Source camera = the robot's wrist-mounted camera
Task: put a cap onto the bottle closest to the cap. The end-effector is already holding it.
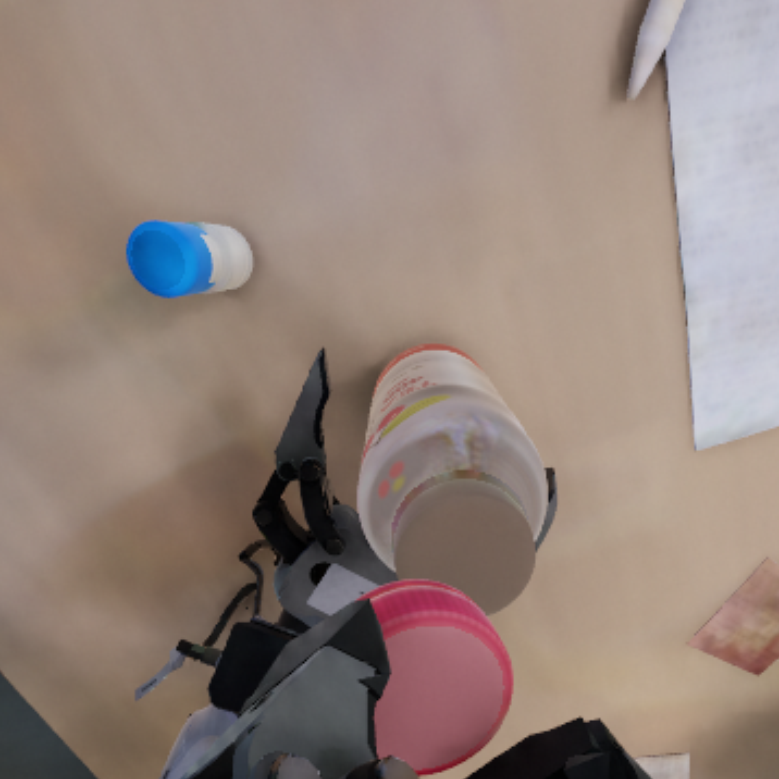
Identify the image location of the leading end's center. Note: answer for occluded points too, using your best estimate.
x=409, y=661
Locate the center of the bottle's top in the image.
x=465, y=562
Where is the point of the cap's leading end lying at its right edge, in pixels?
x=493, y=644
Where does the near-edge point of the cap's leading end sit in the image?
x=395, y=580
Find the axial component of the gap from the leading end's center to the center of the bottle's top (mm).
26.0 mm
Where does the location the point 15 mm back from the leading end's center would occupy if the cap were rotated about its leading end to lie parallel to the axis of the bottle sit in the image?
x=410, y=706
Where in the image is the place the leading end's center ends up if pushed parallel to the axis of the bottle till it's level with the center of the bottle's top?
x=408, y=602
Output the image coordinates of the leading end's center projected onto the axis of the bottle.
x=477, y=617
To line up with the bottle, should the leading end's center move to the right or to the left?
right
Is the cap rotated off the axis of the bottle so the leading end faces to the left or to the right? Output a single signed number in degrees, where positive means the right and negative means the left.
-11.9
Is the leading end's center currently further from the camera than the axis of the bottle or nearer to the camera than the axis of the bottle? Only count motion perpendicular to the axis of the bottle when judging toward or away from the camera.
further
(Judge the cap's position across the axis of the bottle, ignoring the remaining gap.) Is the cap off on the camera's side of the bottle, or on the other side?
the other side
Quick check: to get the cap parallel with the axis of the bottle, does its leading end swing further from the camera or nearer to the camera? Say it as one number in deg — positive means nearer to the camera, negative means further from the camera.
9.2
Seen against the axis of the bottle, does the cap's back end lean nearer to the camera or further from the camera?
nearer
